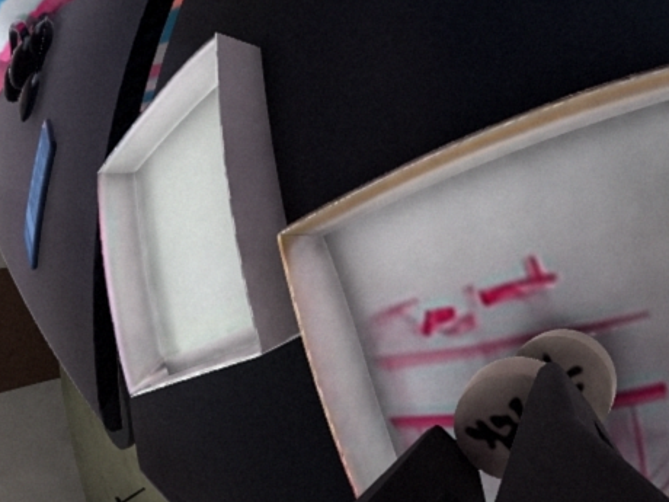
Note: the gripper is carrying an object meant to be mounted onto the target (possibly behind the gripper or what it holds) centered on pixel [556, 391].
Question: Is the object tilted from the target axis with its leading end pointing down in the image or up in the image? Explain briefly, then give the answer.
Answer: Leading end at (519, 409)
10 mm back along its center line: (514, 431)
If it were straight, that would be at (505, 425)
The difference has a component of 5.6 px down in the image
At about 4.43 px/mm, that's 5.6 / 4.43 = 1.3 mm
Its rear end leans asin(1.3 / 10) = 7° that way, so its leading end points up in the image
=> Up
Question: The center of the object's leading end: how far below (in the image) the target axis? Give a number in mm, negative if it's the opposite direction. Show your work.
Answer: Leading end at (519, 409), target at (556, 391)
Gap along the axis ≈ 5.6 mm
Pushed straight on, it lands at (526, 402)
Its miss has a component of 13.6 px down in the image
Scale that way ≈ 4.02 px/mm
Offset = 13.6 / 4.02 = 3.4 mm
=> 3.4
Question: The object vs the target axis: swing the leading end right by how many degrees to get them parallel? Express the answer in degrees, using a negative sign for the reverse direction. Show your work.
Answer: Leading end at (519, 409)
10 mm back along its center line: (514, 431)
If it were straight, that would be at (505, 425)
The difference has a component of 8.8 px right
At about 4.63 px/mm, that's 8.8 / 4.63 = 1.9 mm
Its rear end leans asin(1.9 / 10) = 11° that way, so its leading end points left
=> 11
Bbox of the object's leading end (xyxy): [463, 355, 577, 457]
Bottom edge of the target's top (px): (553, 443)
